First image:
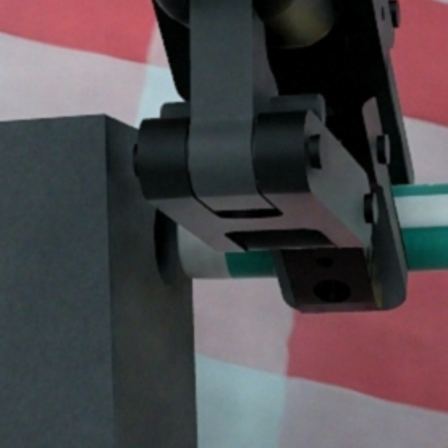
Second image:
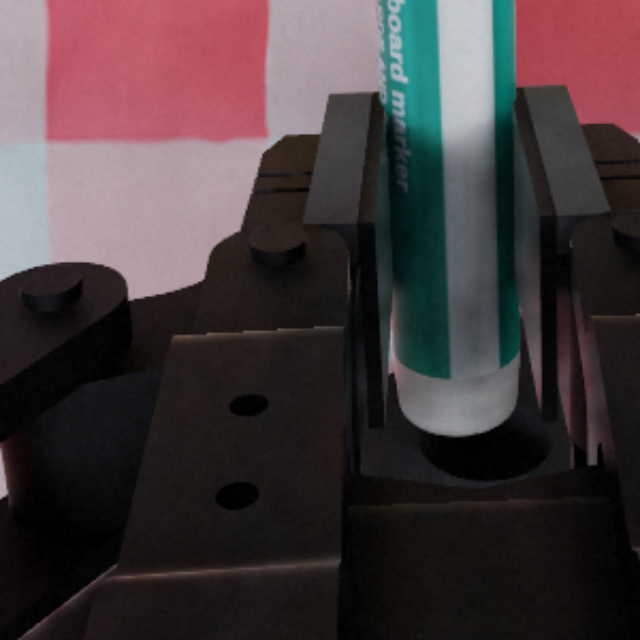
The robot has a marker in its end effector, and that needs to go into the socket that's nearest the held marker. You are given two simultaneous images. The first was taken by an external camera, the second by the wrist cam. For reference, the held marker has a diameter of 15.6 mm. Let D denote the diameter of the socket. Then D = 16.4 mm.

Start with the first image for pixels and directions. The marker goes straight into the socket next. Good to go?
No. Shift the marker 5 mm to the near side. Then guide it straight in.
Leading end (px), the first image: (184,239)
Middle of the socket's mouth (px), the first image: (166,241)
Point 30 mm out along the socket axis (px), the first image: (329,232)
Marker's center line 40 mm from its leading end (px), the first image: (403,229)
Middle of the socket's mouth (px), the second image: (485,436)
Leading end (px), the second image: (458,405)
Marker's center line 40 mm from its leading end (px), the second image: (448,105)
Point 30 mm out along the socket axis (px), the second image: (483,218)
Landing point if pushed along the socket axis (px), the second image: (458,420)
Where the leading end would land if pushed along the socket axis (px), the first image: (172,239)

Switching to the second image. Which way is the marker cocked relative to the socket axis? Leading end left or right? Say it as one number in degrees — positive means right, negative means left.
1
